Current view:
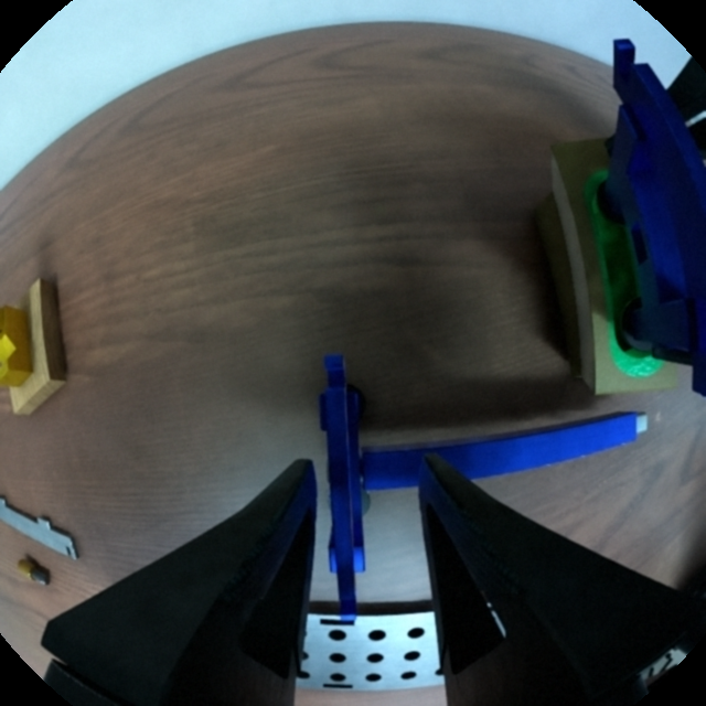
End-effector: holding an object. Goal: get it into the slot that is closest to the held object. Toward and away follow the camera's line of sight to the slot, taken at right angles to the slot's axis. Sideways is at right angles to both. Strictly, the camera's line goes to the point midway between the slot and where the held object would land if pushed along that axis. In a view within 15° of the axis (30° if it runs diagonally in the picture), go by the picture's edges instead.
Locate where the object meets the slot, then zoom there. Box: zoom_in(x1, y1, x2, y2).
zoom_in(376, 110, 706, 440)
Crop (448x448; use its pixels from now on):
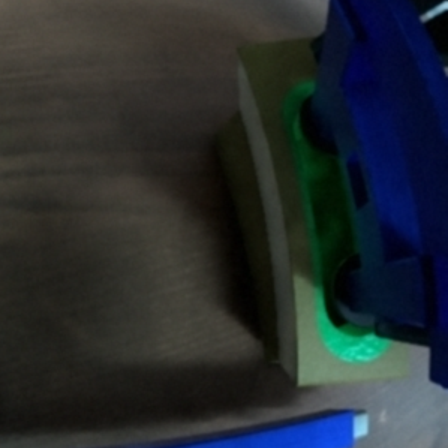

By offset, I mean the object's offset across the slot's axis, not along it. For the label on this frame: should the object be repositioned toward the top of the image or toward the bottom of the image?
Bottom

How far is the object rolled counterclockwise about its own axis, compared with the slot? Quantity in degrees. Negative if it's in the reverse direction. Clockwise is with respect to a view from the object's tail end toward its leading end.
+1

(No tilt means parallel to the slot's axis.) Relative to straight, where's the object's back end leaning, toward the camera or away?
It's leaning toward the camera.

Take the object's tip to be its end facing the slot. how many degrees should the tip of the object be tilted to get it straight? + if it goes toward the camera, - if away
+2°

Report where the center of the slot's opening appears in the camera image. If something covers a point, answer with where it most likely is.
[347, 213]

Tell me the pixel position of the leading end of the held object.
[349, 205]

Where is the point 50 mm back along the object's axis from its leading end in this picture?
[396, 160]

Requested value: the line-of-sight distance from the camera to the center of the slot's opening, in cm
15.3 cm

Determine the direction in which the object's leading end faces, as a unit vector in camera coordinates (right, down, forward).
[0.61, -0.08, 0.79]

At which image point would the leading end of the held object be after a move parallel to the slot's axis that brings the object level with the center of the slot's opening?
[346, 208]
